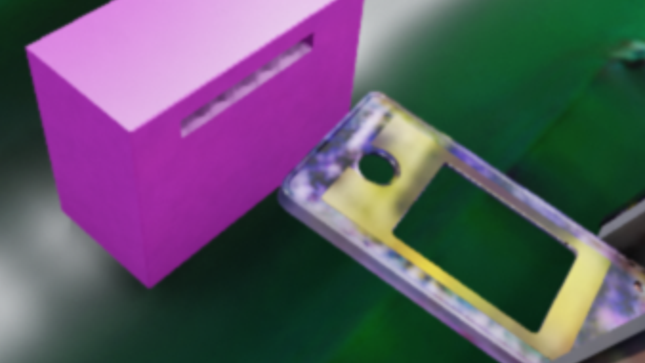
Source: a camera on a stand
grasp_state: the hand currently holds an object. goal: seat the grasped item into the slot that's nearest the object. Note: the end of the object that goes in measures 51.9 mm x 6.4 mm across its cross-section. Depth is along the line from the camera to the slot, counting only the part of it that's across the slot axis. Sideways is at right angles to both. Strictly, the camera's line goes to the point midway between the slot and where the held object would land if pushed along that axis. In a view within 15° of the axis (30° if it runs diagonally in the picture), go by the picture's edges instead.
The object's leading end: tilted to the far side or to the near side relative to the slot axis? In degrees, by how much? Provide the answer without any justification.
near side, 12°

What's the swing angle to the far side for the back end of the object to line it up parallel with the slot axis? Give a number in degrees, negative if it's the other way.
-12

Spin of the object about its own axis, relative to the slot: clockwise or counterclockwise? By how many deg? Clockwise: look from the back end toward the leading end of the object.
clockwise, 7°

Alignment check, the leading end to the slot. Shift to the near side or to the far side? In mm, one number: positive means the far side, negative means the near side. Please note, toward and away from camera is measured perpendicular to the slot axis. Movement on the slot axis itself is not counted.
+0.1
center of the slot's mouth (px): x=251, y=82
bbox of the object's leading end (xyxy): [272, 87, 372, 197]
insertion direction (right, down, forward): [-0.78, -0.52, 0.35]
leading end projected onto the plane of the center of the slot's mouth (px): x=250, y=83
